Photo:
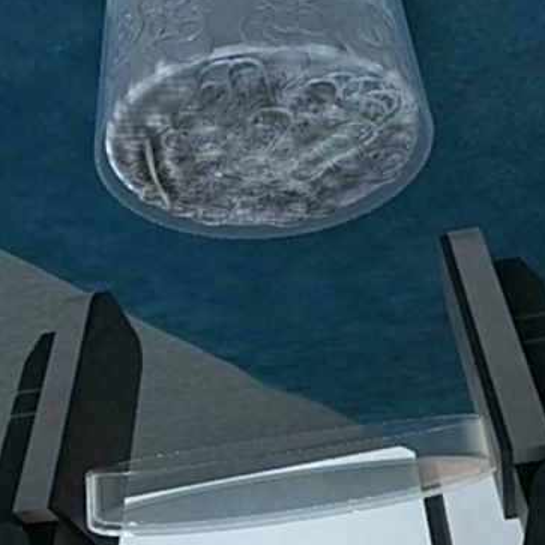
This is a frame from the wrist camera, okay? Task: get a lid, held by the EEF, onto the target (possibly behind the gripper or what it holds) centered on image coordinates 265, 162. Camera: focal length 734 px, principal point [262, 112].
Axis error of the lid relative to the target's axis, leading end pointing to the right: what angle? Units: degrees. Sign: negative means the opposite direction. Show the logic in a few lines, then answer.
Leading end at [286, 441]
10 mm back along its center line: [296, 515]
If it were straight, that would be at [293, 516]
The difference has a component of 3.5 px to the right
At about 6.89 px/mm, that's 3.5 / 6.89 = 0.5 mm
Its tail end leans asin(0.5 / 10) = 3° that way, so its leading end points to the left
So: -3

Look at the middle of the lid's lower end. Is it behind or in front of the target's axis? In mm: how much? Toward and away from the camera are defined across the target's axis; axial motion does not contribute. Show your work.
Leading end at [286, 441], target at [265, 162]
Gap along the axis ≈ 42.0 mm
Pushed straight on, it lands at [266, 201]
Its miss has a component of 39.0 px away from the viewer
Scale that way ≈ 2.94 px/mm
Offset = 39.0 / 2.94 = 13.3 mm
So: Behind, 13.3 mm

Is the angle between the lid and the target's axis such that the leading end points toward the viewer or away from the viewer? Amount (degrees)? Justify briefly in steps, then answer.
If it were straight, the lid would be seen about 77° from end-on
It's seen about 92° from end-on
Its tail end leans 92 - 77 = 15° away from the viewer, so its leading end points toward the viewer
So: Toward, 15°

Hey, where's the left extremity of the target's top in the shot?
[96, 177]

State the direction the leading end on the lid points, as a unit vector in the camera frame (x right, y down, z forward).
[-0.13, -0.92, 0.37]

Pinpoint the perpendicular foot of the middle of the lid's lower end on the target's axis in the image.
[287, 418]
